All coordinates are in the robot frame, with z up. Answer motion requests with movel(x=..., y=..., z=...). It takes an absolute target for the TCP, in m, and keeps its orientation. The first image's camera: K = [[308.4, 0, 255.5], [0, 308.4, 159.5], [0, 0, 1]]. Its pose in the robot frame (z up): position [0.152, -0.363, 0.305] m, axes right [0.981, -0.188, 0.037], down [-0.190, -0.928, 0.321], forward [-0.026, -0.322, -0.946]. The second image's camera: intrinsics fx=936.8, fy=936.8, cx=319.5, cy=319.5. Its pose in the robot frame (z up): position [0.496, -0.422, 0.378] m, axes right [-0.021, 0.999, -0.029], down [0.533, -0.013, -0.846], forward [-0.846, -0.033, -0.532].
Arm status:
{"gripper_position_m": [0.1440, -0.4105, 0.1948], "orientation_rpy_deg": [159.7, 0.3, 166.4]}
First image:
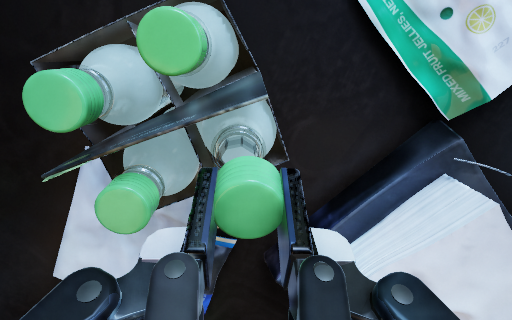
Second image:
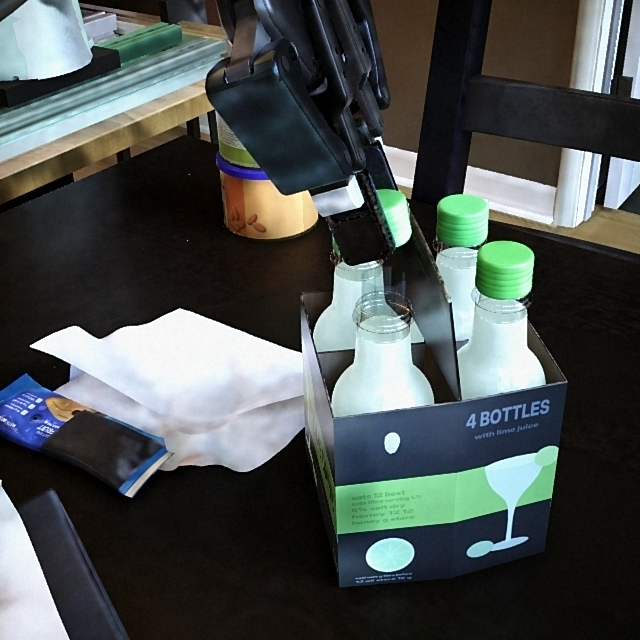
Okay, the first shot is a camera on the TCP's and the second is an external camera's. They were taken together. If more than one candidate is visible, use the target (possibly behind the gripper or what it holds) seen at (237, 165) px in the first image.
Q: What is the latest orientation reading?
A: [159.7, 0.3, 166.4]

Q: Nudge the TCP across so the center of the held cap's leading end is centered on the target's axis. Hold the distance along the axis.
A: movel(x=0.1398, y=-0.4094, z=0.1948)
